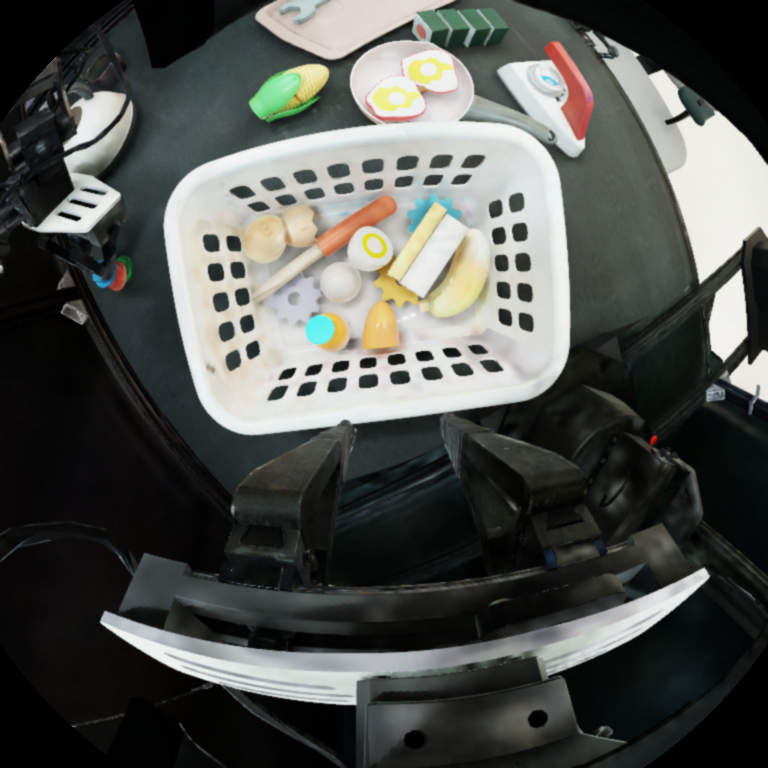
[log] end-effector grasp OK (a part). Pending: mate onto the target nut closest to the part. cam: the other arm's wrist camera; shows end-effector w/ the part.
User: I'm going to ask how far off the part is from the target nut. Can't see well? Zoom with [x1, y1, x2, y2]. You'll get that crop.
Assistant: [50, 210, 150, 310]
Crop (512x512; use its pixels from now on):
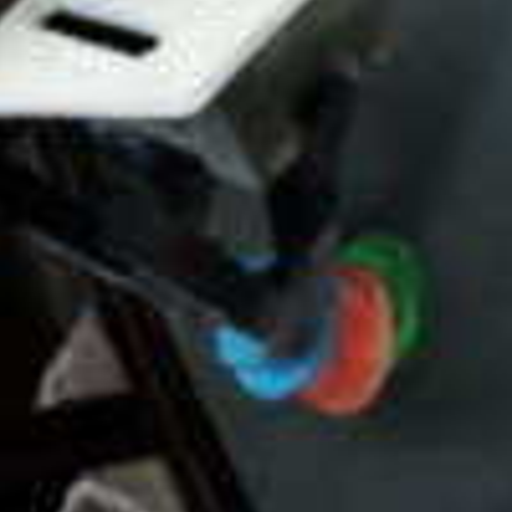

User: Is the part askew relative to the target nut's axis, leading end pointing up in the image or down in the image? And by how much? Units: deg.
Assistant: down, 15 degrees

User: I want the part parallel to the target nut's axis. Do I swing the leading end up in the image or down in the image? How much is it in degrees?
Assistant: up, 15 degrees

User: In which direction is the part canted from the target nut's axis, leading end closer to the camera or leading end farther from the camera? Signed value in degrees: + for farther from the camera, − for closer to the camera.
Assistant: 5
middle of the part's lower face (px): (288, 321)
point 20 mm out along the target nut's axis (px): (247, 351)
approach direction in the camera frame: [-0.03, -0.34, 0.94]
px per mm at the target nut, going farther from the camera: 2.8
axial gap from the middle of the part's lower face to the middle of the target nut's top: 0.87 cm
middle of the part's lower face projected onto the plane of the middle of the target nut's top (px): (314, 318)
